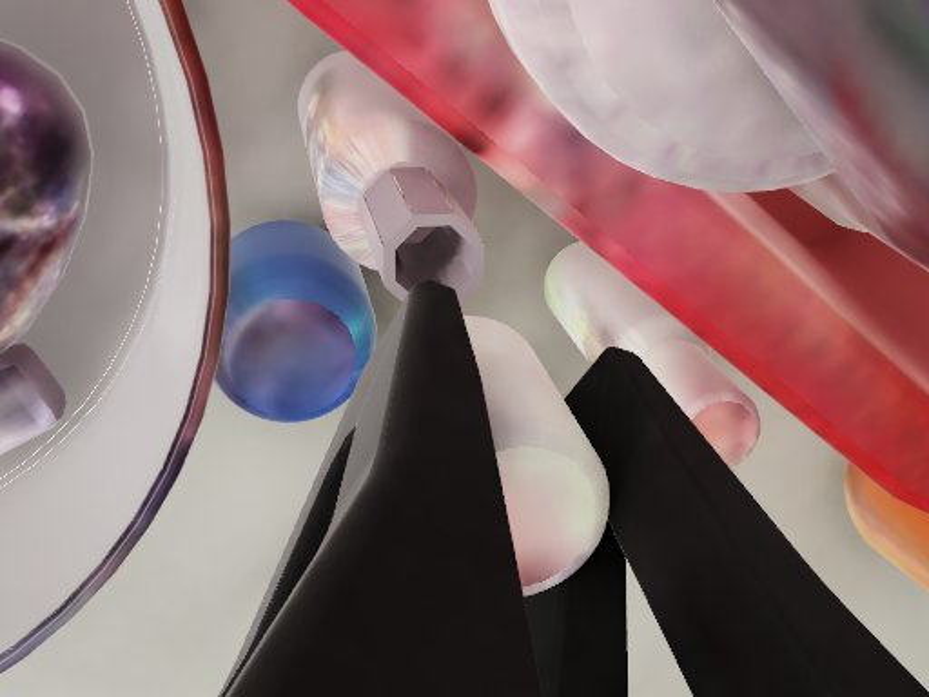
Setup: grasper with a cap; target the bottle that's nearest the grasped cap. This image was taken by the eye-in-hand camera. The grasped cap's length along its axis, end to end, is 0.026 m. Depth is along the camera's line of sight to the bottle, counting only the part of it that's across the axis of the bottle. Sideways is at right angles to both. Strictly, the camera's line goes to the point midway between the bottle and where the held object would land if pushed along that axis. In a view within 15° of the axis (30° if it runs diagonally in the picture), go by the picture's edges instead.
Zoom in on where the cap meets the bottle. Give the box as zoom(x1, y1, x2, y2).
zoom(260, 190, 690, 620)
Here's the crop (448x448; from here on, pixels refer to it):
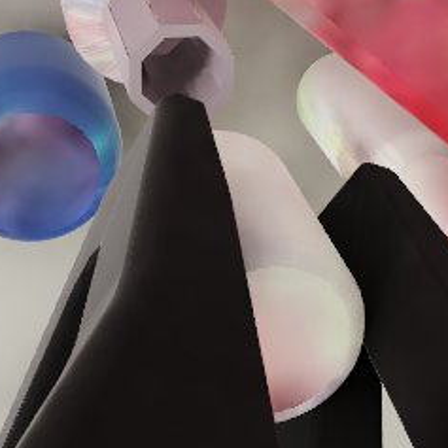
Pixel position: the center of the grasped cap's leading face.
(208,204)
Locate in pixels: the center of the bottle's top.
(181,75)
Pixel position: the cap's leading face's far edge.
(240,270)
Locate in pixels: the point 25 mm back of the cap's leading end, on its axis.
(264,336)
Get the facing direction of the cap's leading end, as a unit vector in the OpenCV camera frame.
[-0.18, -0.39, 0.90]
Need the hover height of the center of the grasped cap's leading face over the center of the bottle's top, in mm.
19.7 mm
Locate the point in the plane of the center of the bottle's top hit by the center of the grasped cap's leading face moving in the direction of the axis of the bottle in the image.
(177,132)
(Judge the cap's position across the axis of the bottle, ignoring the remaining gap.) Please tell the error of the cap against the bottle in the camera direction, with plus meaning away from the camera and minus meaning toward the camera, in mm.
+6.0 mm
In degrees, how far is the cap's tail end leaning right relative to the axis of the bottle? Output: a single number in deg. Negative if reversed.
0
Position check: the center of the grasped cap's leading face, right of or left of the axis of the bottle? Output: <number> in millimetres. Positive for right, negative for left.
-3.2
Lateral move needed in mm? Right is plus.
3.2 mm
